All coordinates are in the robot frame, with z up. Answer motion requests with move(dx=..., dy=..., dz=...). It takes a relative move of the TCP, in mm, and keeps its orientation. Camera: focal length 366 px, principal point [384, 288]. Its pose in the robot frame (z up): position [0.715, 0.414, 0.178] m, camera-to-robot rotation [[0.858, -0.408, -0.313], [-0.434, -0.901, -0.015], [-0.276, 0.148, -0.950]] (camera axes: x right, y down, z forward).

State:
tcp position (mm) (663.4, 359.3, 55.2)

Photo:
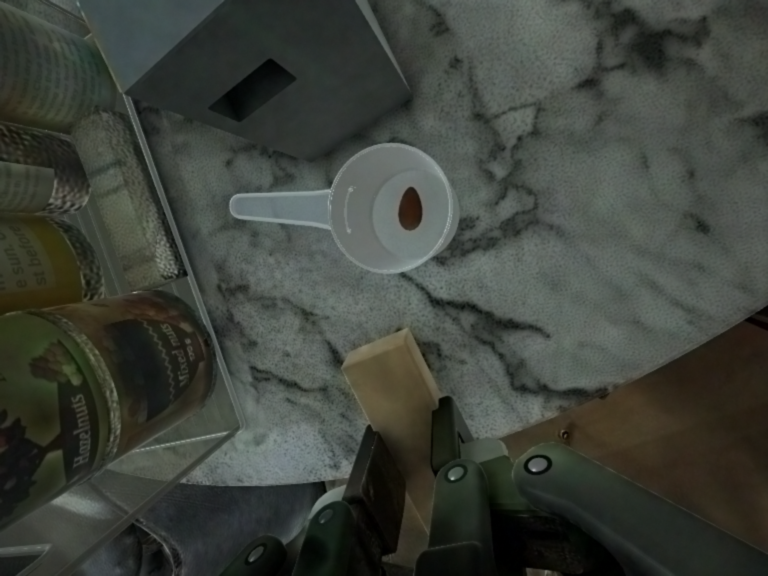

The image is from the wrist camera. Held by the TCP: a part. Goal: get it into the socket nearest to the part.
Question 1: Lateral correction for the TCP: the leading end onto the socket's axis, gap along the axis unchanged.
move(dx=4.2, dy=0.0, dz=9.3)
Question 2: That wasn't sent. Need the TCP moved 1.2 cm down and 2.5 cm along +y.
move(dx=0.0, dy=25.0, dz=-12.0)
